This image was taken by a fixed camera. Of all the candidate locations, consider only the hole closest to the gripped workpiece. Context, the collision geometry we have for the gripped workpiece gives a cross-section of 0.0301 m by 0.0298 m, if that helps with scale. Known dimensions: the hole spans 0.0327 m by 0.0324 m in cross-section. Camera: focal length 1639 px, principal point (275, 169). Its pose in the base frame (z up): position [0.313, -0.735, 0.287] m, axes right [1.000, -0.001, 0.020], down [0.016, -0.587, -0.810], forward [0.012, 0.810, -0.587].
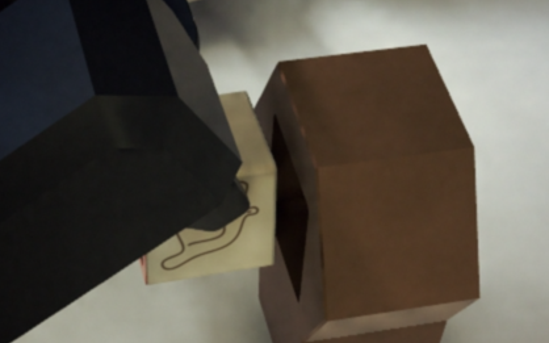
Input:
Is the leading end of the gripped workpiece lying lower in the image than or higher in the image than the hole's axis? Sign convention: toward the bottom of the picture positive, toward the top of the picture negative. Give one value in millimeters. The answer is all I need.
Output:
-8.0

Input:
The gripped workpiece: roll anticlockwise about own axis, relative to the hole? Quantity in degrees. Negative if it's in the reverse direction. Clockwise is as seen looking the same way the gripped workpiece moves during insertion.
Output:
5.7

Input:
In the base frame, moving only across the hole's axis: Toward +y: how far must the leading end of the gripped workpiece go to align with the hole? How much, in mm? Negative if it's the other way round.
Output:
-3.3

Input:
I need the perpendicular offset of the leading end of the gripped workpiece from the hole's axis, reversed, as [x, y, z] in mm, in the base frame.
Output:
[0.8, -3.3, -7.5]

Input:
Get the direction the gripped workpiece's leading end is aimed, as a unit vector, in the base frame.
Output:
[0.97, 0.25, 0.01]

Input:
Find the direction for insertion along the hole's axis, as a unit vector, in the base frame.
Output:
[0.97, 0.24, 0.00]

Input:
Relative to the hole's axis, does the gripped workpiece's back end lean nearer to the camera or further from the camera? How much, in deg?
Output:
Further, 0.2°

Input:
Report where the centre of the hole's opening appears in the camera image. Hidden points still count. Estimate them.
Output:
(286, 208)

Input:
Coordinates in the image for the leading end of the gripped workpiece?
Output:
(260, 177)

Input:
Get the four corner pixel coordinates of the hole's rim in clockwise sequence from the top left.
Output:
(274, 110), (309, 209), (298, 305), (266, 207)

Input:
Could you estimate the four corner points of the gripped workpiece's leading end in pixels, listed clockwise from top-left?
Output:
(245, 88), (277, 166), (274, 267), (244, 186)

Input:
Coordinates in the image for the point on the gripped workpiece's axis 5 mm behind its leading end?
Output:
(239, 180)

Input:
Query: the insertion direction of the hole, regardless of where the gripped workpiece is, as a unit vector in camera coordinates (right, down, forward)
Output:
[0.97, -0.13, 0.21]

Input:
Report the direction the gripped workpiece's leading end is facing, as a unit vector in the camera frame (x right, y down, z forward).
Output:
[0.97, -0.14, 0.21]

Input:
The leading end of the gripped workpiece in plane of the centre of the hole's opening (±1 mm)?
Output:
No

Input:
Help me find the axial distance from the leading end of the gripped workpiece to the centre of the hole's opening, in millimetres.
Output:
5.7 mm

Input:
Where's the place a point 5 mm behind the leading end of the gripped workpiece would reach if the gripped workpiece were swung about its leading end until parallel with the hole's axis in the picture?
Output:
(239, 180)

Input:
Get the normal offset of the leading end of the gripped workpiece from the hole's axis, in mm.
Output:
8.2 mm
